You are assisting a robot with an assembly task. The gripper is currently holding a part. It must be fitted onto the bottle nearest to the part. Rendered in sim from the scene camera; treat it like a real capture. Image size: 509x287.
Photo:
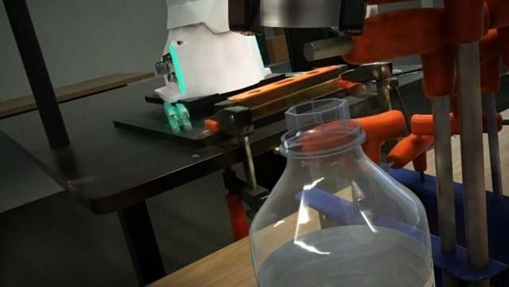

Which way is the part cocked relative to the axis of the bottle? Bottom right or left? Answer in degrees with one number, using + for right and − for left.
-12

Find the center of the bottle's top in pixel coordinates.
(315, 106)

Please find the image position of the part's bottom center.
(299, 24)

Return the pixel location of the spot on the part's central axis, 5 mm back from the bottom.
(300, 8)

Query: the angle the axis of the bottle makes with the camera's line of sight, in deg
78°

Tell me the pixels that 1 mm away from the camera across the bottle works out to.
0.6

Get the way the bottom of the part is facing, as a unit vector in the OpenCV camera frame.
[0.00, 0.95, 0.30]

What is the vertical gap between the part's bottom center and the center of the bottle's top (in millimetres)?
27.7 mm

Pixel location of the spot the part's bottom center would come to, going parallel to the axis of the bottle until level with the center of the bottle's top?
(314, 106)
